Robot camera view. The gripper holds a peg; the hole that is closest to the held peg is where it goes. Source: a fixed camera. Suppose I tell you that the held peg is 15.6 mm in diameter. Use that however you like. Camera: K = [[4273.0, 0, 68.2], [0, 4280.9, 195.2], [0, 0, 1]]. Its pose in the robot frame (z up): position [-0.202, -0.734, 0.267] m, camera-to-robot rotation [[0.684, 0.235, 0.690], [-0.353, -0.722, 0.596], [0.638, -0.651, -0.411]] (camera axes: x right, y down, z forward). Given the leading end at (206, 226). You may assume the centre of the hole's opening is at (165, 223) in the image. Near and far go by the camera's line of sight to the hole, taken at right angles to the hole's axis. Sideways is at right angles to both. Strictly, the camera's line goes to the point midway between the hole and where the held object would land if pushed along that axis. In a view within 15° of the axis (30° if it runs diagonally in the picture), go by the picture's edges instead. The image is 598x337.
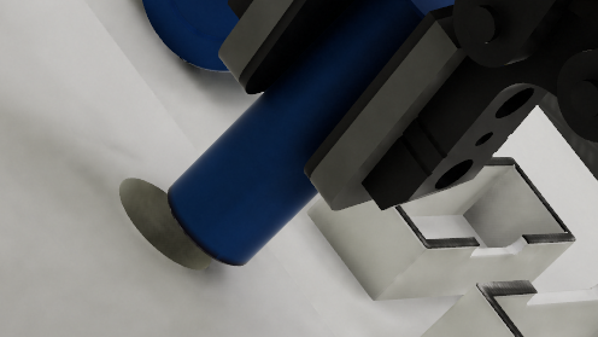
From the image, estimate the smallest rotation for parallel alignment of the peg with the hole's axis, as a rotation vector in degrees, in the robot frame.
[-1, 1, 0]
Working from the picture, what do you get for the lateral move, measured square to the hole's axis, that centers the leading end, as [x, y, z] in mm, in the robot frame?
[-3.0, 3.4, 0.0]
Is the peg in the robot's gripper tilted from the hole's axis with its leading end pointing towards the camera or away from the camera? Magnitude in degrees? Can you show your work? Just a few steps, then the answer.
Leading end at (206, 226)
30 mm back along its center line: (344, 89)
If it were straight, that would be at (345, 88)
The difference has a component of 1.6 px towards the camera
At about 2.51 px/mm, that's 1.6 / 2.51 = 0.6 mm
Its top leans asin(0.6 / 30) = 1° that way, so its leading end points away from the camera
=> away, 1°
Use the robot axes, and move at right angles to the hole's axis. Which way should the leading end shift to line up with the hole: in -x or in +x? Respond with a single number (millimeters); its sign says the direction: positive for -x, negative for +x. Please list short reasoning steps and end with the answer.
Move down in the image ≈ -4.5 mm, along [0.63, -0.77, 0.00]
Move away from the camera ≈ -0.2 mm, along [0.77, 0.63, 0.00]
x: -4.5 × 0.63 + -0.2 × 0.77 = -3.0 mm
=> 3.0
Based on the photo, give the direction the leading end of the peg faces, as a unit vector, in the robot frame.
[0.02, 0.01, -1.00]
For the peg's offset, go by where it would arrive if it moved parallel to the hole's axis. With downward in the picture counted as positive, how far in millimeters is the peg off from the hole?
+4.5 mm
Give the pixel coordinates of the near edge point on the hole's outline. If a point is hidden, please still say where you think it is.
(148, 240)
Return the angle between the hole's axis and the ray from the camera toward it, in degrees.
66°
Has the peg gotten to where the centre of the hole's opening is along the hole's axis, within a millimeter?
no
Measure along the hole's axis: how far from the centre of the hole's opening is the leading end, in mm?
4.1 mm
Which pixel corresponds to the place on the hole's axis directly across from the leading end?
(184, 204)
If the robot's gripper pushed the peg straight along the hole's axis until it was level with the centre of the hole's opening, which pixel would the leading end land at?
(188, 245)
